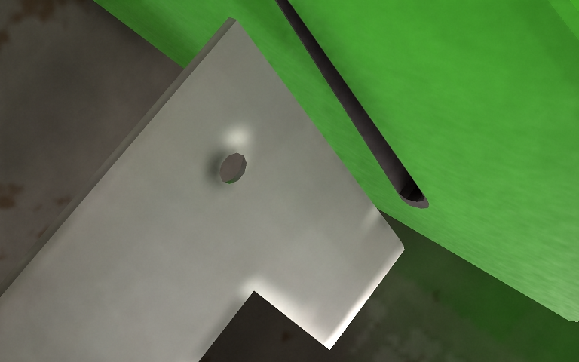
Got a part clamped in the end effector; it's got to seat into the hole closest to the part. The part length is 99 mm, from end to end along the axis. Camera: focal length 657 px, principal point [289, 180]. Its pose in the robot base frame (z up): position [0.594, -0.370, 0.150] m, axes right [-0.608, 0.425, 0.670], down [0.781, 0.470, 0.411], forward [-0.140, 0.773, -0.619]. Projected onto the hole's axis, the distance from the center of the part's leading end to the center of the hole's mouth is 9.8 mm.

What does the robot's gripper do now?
Shift the part 1.8 mm to the left and 11.6 mm further from the camera. Then push it straight in.
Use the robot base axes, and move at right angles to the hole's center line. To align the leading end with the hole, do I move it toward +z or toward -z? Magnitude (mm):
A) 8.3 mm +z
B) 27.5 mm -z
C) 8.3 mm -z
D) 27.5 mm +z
C
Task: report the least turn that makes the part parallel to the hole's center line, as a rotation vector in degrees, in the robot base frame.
[0, 0, 1]
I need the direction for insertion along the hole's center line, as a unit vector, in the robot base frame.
[-1.00, 0.00, 0.00]
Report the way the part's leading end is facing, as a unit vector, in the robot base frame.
[-1.00, 0.02, 0.00]
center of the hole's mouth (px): [365, 119]
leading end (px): [344, 169]
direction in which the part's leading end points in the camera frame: [0.62, -0.77, 0.16]
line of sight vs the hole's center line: 74°
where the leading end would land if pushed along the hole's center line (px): [393, 105]
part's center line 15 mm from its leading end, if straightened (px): [266, 271]
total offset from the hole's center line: 11.8 mm
